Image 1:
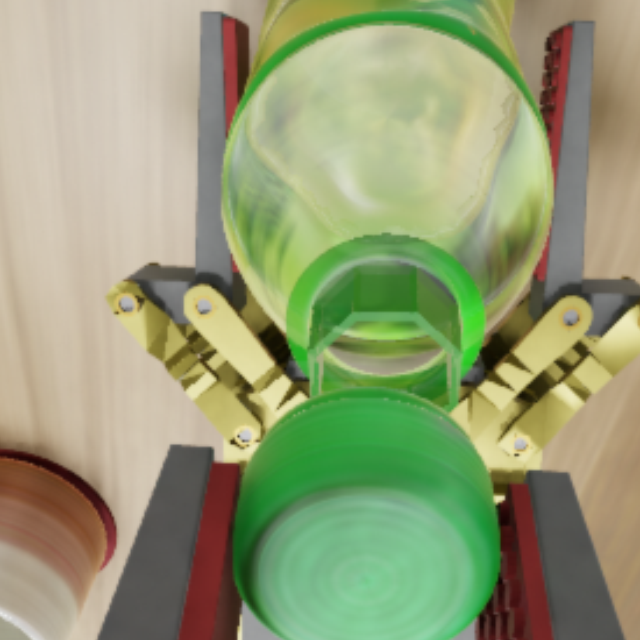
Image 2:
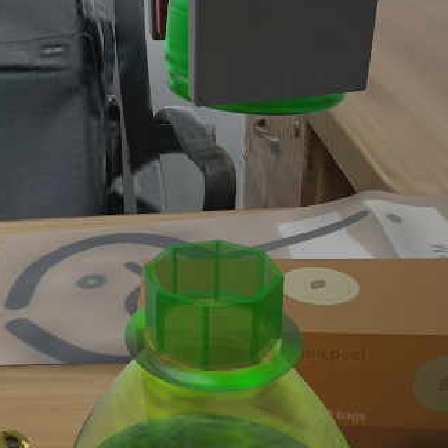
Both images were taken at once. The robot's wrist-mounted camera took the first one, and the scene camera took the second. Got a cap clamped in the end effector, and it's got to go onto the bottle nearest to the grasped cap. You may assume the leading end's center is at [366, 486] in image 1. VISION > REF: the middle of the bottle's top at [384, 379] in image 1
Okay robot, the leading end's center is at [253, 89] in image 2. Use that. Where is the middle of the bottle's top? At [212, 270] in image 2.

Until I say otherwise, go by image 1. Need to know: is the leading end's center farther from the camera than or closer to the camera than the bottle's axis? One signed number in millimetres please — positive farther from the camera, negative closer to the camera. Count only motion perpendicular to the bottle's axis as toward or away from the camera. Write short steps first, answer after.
Image 1: leading end at [366, 486], bottle at [384, 379]
Image 2: leading end at [253, 89], bottle at [212, 270]
Let g be the gap along the axis, d the offset away from image 1's camera, and s the offset to the right in image 1
s ≈ -2.2 mm
In image 1 it looks 12.7 mm out along the axis: 0.57 g + 0.82 d + 0.01 s = 12.7
In image 2 it looks 30.2 mm out along the axis: 0.86 g - 0.14 d - 0.48 s = 30.2
Solving: g = 32.7 mm, d = -7.2 mm
Final answer: -7.2

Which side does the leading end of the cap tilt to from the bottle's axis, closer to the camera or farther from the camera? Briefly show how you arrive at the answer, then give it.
Leading end at [366, 486]
10 mm back along its center line: [365, 538]
If it were straight, that would be at [364, 545]
The difference has a component of 6.1 px closer to the camera
At about 6.24 px/mm, that's 6.1 / 6.24 = 1.0 mm
Its back end leans asin(1.0 / 10) = 6° that way, so its leading end points farther from the camera
Final answer: Farther
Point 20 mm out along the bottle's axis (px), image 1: [383, 465]
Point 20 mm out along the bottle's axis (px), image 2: [213, 168]
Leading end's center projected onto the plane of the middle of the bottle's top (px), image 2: [247, 260]
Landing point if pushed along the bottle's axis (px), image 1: [370, 338]

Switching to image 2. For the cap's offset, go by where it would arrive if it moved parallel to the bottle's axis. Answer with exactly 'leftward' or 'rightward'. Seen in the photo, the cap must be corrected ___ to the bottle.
leftward

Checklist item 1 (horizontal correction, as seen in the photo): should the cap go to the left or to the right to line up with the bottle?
Left
